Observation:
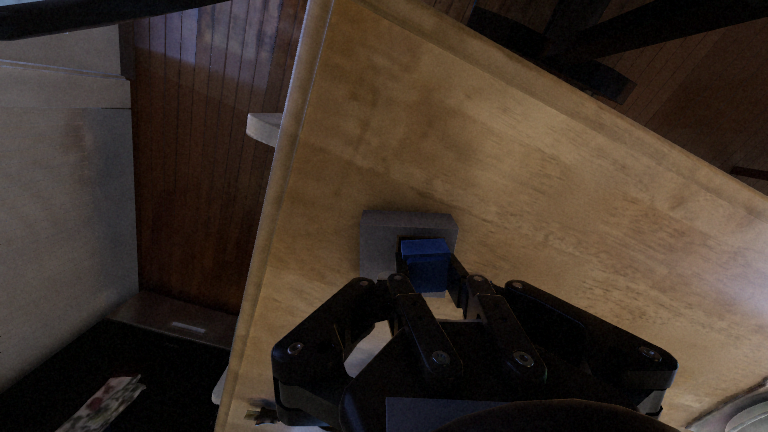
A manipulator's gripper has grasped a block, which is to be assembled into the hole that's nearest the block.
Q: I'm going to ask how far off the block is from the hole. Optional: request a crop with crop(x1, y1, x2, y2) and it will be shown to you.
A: crop(370, 180, 470, 280)
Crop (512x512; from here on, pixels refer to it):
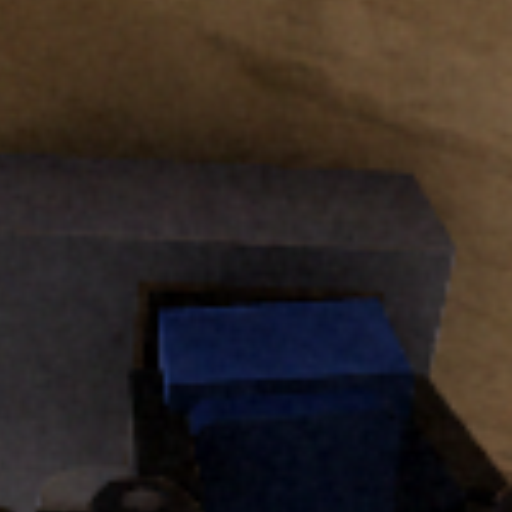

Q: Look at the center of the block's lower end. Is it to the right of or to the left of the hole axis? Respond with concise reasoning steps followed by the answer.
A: Leading end at (268, 396), hole at (248, 388)
Gap along the axis ≈ 5.9 mm
Pushed straight in, it lands at (263, 373)
Its miss has a component of 17.5 px to the right
Scale that way ≈ 6.53 px/mm
Offset = 17.5 / 6.53 = 2.7 mm
So: right

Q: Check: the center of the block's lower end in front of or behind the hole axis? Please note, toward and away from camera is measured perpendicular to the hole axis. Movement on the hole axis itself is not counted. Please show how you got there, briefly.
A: Leading end at (268, 396), hole at (248, 388)
Gap along the axis ≈ 5.9 mm
Pushed straight in, it lands at (263, 373)
Its miss has a component of 11.8 px toward the viewer
Scale that way ≈ 5.38 px/mm
Offset = 11.8 / 5.38 = 2.2 mm
So: in front

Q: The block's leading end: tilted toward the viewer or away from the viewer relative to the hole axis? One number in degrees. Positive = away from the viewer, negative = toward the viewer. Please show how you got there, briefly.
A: Leading end at (268, 396)
20 mm back along its center line: (290, 481)
If it were straight, that would be at (288, 484)
The difference has a component of 2.0 px toward the viewer
At about 5.93 px/mm, that's 2.0 / 5.93 = 0.3 mm
Its rear end leans asin(0.3 / 20) = 1° that way, so its leading end points away from the viewer
So: +1

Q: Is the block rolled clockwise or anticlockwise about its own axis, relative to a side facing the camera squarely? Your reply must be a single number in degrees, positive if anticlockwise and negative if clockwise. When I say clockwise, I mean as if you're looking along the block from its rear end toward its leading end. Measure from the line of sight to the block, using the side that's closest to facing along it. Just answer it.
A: -12

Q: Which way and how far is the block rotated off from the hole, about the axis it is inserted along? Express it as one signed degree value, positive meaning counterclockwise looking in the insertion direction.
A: +6°

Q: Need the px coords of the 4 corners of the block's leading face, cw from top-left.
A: (157, 309), (379, 297), (371, 476), (165, 487)

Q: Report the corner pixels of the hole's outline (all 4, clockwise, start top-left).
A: (148, 289), (372, 300), (340, 478), (133, 469)

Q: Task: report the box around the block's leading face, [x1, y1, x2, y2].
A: [157, 297, 379, 487]

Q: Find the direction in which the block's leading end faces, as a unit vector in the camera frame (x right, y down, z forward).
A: [0.01, -0.41, 0.91]

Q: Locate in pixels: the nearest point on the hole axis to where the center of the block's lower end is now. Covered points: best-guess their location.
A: (253, 411)
